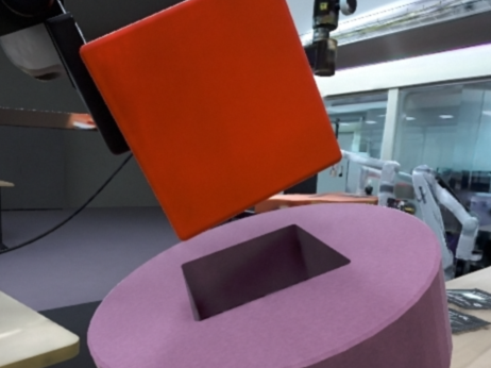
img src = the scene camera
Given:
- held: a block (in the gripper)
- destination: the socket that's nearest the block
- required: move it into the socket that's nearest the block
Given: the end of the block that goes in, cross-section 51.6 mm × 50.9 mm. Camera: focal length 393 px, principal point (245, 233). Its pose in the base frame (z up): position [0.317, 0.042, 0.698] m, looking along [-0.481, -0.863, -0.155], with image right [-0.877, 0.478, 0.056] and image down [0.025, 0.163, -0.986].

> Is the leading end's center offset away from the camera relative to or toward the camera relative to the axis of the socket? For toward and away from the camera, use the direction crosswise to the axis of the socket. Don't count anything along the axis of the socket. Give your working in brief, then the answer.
Leading end at (244, 190), socket at (254, 263)
Gap along the axis ≈ 29.2 mm
Pushed straight in, it lands at (267, 267)
Its miss has a component of 7.0 px toward the camera
Scale that way ≈ 1.11 px/mm
Offset = 7.0 / 1.11 = 6.3 mm
=> toward
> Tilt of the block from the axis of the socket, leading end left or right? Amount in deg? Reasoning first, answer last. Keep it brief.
Leading end at (244, 190)
50 mm back along its center line: (175, 39)
If it were straight, that would be at (198, 29)
The difference has a component of 25.2 px left
At about 3.39 px/mm, that's 25.2 / 3.39 = 7.4 mm
Its tail end leans asin(7.4 / 50) = 9° that way, so its leading end points right
=> 9 deg right
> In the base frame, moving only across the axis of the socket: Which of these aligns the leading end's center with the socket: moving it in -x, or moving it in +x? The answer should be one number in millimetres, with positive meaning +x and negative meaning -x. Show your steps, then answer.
Move right ≈ -4.1 mm, along [-0.84, 0.42, 0.34]
Move away from the camera ≈ 6.3 mm, along [-0.39, -0.91, 0.16]
x: -4.1 × -0.84 + 6.3 × -0.39 = 1.0 mm
=> 1.0
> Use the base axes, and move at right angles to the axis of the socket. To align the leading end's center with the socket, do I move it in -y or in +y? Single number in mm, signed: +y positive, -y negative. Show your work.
Move right ≈ -4.1 mm, along [-0.84, 0.42, 0.34]
Move away from the camera ≈ 6.3 mm, along [-0.39, -0.91, 0.16]
y: -4.1 × 0.42 + 6.3 × -0.91 = -7.5 mm
=> -7.5
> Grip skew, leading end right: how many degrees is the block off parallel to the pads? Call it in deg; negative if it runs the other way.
2
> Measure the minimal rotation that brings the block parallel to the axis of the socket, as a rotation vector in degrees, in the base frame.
[-4, -7, 2]
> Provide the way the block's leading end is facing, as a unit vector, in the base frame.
[-0.49, 0.07, -0.87]
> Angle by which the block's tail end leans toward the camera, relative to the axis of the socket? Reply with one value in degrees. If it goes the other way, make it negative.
-1
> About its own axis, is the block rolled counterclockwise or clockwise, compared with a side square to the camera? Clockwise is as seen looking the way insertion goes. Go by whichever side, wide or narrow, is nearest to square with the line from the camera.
counterclockwise
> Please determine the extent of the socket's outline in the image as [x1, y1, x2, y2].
[180, 223, 353, 323]
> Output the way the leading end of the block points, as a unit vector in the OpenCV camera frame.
[0.41, 0.86, 0.30]
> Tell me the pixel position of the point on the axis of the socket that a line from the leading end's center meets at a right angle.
(232, 189)
